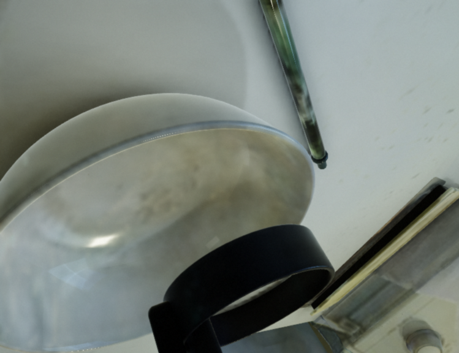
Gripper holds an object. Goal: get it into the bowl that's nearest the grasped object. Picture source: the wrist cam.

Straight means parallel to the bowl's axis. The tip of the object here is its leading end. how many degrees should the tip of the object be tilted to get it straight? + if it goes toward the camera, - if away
-5°
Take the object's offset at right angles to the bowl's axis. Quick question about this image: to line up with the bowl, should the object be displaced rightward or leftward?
It should be displaced leftward.
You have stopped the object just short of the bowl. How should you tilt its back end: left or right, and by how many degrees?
Right, 4°
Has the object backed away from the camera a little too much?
No
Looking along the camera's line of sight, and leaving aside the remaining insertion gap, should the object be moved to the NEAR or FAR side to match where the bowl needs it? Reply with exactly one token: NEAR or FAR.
FAR
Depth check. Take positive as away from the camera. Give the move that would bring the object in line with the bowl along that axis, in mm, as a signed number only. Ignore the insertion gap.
+31.5
